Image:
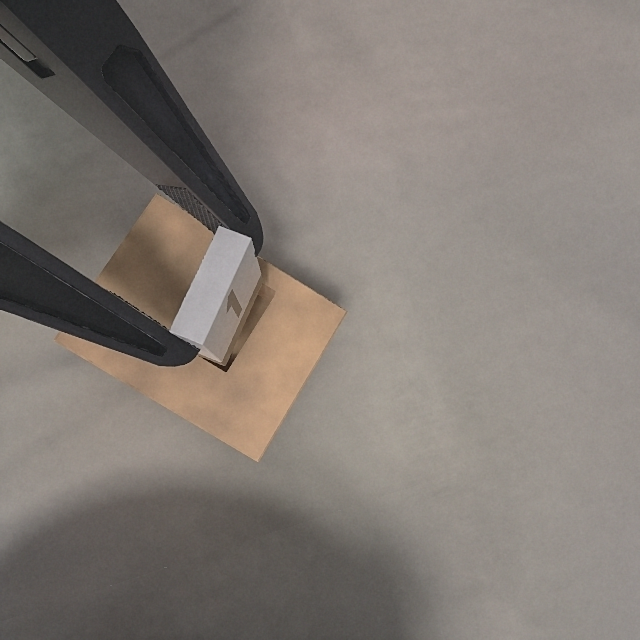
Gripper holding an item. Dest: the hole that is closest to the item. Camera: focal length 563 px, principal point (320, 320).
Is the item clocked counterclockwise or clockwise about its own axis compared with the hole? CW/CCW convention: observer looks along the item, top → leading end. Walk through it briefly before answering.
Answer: Across its leading end, its midline runs from (213, 361) to (251, 277)
Matched to the hole, that would run from (207, 358) to (257, 280)
So it's rolled about 8° counterclockwise
So: counterclockwise
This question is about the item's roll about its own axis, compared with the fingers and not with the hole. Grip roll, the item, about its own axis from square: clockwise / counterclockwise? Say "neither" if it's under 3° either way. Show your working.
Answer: Across its leading end, its midline runs from (213, 361) to (251, 277)
Square in the fingers, that would run from (207, 358) to (256, 280)
So it's rolled about 8° counterclockwise
So: counterclockwise
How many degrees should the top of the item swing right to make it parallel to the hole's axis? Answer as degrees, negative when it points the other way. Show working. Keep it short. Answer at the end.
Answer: Leading end at (232, 318)
30 mm back along its center line: (214, 289)
If it were straight, that would be at (232, 301)
The difference has a component of 17.9 px left
At about 4.52 px/mm, that's 17.9 / 4.52 = 4.0 mm
Its top leans asin(4.0 / 30) = 8° that way, so its leading end points right
So: +8
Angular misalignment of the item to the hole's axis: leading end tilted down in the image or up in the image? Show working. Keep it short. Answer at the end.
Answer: Leading end at (232, 318)
30 mm back along its center line: (214, 289)
If it were straight, that would be at (232, 301)
The difference has a component of 11.3 px up in the image
At about 4.39 px/mm, that's 11.3 / 4.39 = 2.6 mm
Its top leans asin(2.6 / 30) = 5° that way, so its leading end points down in the image
So: down
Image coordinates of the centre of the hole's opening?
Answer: (237, 323)
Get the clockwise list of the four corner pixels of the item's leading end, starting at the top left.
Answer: (238, 272), (263, 282), (226, 366), (200, 356)
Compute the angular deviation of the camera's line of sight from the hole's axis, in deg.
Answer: 7°
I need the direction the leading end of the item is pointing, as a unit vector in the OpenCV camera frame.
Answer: [-0.02, 0.22, 0.98]
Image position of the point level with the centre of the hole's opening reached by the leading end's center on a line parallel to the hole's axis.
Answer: (232, 321)
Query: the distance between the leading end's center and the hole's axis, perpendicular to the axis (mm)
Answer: 1.6 mm
